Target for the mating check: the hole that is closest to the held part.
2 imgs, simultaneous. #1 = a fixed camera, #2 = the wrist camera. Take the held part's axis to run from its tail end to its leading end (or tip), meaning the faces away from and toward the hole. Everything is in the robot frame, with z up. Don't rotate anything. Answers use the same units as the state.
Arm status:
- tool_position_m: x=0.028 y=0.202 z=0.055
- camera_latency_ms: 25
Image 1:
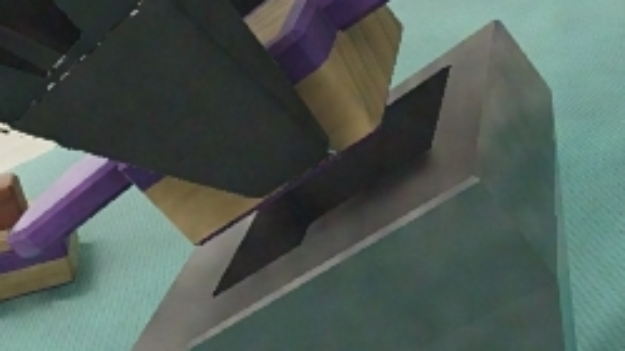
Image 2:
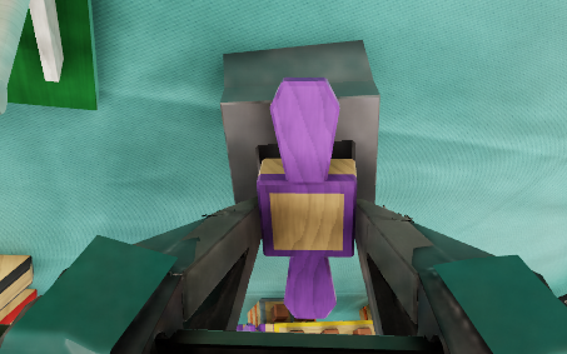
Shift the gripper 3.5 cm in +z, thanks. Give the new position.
x=0.028 y=0.202 z=0.090

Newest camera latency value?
25 ms
